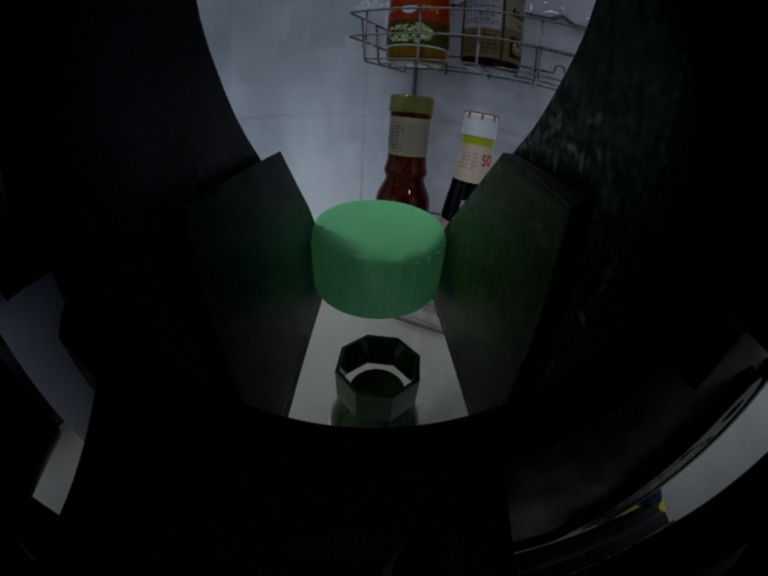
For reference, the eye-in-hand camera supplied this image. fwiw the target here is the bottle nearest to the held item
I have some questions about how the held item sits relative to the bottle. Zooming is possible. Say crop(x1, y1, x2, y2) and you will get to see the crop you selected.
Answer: crop(240, 160, 550, 470)
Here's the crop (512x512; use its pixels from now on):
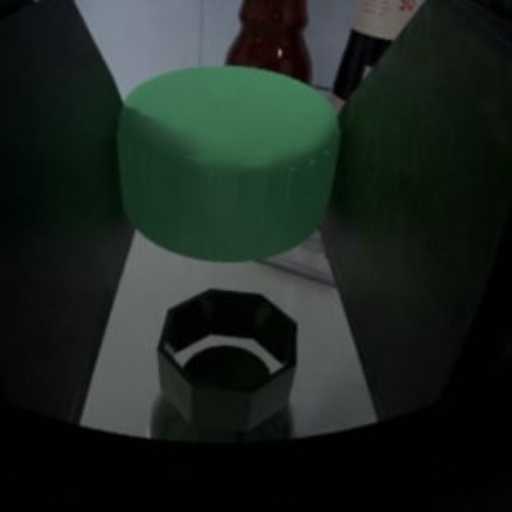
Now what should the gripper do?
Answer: Tilt the held item's top 4° away from the camera, pivoting on its leading end. Shift the held item 2.8 mm right and 3.5 mm towards the camera. Then push it straight on.
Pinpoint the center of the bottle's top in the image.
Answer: x=229, y=336
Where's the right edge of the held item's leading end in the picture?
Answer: x=326, y=200
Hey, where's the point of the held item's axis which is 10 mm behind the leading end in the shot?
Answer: x=226, y=145
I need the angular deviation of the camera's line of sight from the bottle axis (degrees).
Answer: 42
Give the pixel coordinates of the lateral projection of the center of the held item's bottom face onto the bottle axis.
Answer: x=239, y=205
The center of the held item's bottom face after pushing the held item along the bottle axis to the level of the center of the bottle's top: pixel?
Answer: x=217, y=323
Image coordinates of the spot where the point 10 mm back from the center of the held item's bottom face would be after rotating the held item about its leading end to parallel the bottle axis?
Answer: x=227, y=143
